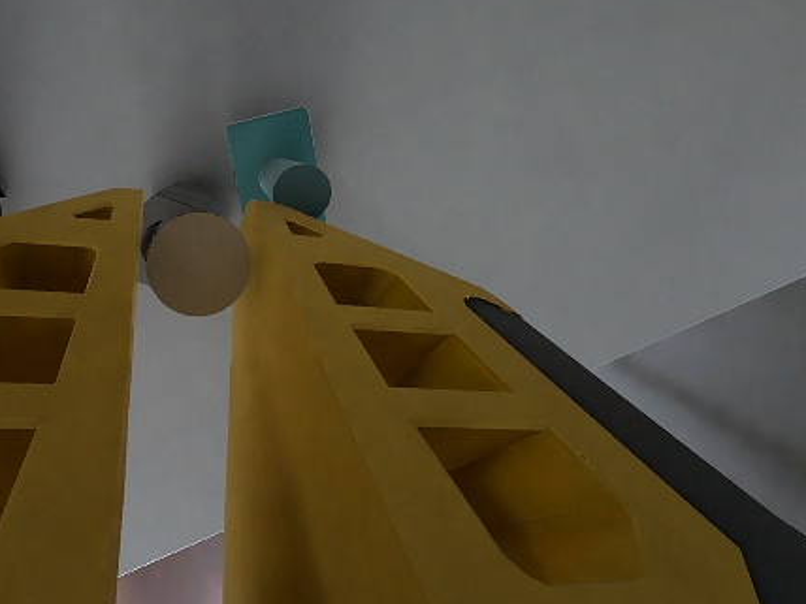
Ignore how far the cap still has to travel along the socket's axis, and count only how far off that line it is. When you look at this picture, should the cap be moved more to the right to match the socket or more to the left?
left
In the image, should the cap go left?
Yes
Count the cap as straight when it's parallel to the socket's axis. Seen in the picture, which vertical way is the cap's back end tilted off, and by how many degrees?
Up, 8°
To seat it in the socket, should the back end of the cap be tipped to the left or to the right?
left
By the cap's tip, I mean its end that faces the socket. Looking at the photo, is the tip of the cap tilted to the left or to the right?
To the left.
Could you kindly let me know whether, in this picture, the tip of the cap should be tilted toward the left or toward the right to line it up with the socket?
The tip should be tilted toward the right.
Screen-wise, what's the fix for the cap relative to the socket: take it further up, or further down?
Take it further down on the screen.
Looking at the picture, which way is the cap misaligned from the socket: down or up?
Up
